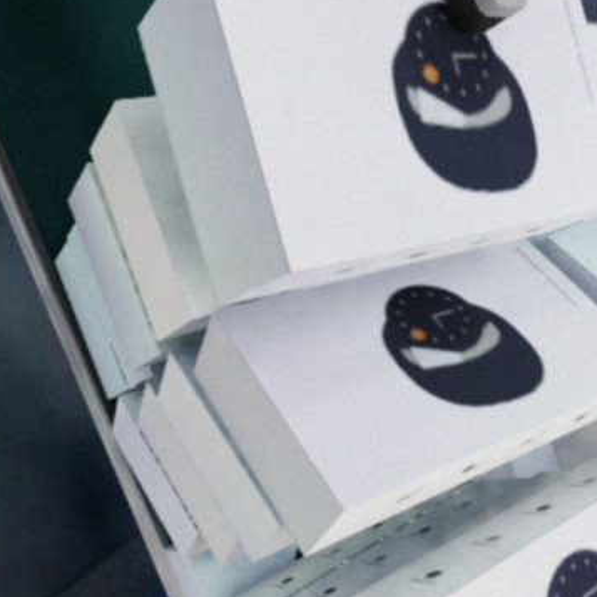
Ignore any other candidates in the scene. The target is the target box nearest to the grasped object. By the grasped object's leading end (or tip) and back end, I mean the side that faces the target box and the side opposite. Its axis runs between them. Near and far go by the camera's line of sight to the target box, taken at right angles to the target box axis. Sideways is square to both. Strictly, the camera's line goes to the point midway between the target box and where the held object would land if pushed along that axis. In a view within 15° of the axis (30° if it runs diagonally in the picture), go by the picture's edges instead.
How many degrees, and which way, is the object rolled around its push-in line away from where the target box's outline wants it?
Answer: 2° clockwise.

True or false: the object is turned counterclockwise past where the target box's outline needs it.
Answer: False

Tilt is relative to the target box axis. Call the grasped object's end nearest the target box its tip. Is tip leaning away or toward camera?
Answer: toward

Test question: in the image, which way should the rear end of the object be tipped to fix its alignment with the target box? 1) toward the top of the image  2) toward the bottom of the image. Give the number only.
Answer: 1

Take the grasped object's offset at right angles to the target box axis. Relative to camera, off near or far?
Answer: Near

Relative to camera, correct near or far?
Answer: Far

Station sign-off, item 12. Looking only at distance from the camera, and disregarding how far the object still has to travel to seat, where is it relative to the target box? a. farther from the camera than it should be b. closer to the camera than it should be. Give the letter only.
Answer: b

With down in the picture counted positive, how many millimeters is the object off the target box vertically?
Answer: 2 mm

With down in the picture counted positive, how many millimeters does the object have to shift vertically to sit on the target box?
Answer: -2 mm

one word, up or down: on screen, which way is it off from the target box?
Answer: down
